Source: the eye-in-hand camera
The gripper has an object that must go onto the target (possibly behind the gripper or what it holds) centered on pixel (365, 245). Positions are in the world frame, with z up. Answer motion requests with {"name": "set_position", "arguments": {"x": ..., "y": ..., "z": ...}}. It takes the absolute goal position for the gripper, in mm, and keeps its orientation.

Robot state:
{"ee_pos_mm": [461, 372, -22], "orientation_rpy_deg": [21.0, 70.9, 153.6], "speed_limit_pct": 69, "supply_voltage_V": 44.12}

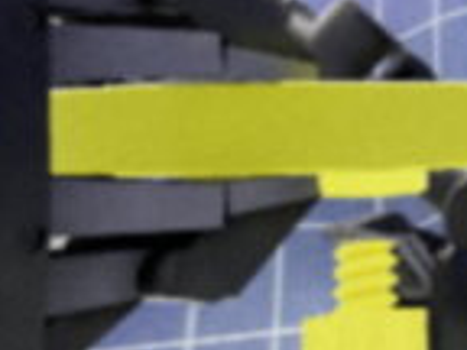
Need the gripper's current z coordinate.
-22 mm
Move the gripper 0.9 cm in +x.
{"name": "set_position", "arguments": {"x": 470, "y": 372, "z": -22}}
